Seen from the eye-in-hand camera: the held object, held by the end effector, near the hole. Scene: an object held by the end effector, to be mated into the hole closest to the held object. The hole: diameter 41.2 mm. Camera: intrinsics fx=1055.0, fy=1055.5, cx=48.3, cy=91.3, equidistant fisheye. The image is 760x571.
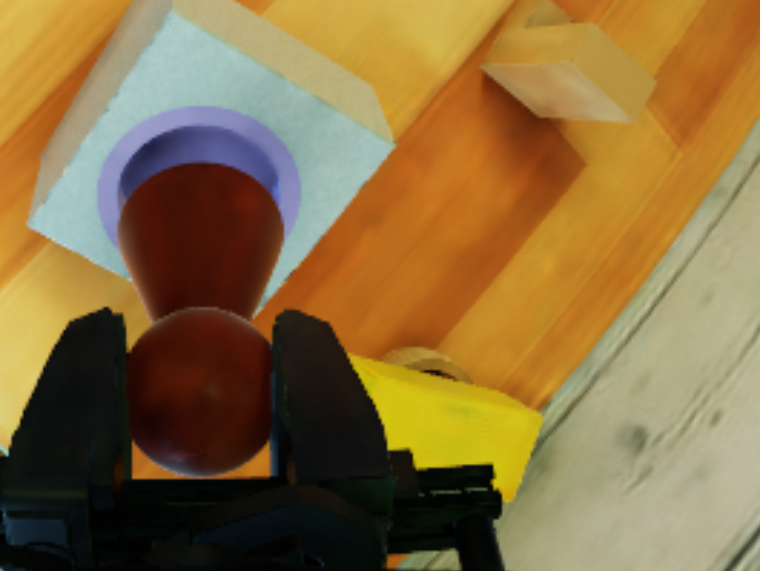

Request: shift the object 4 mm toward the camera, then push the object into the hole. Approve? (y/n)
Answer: No. That move goes the wrong way. Shift the object 4 mm away from the camera. Then slide it straight in.
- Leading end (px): (200, 233)
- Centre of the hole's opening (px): (199, 198)
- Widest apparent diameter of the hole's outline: 164 px
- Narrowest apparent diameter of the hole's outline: 141 px
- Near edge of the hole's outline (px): (195, 125)
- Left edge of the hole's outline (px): (117, 202)
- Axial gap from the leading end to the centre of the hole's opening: 22 mm
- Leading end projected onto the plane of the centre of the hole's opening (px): (198, 186)
